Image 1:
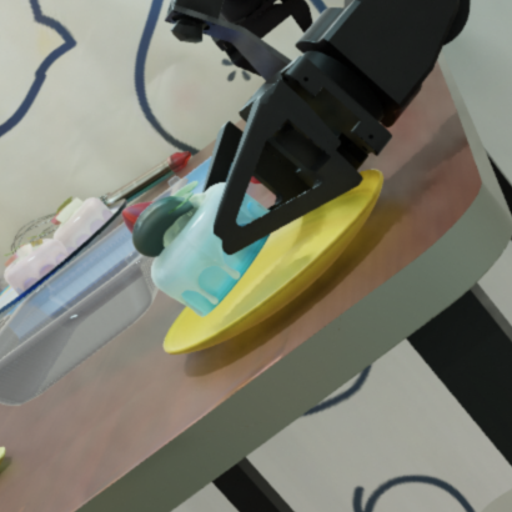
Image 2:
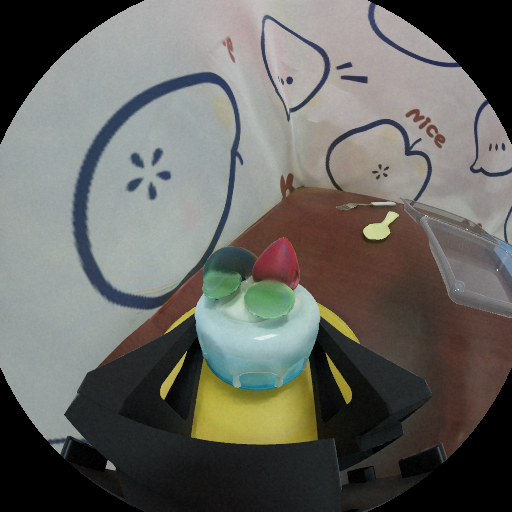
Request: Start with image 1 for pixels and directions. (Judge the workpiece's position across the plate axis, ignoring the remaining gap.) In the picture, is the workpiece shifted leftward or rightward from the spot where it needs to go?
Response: It's shifted leftward.

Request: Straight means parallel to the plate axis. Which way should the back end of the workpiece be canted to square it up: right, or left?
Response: It should be canted right.

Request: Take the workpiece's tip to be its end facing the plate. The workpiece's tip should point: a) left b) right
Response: a

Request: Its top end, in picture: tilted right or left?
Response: left

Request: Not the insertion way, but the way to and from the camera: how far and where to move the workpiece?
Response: 2 mm farther from the camera
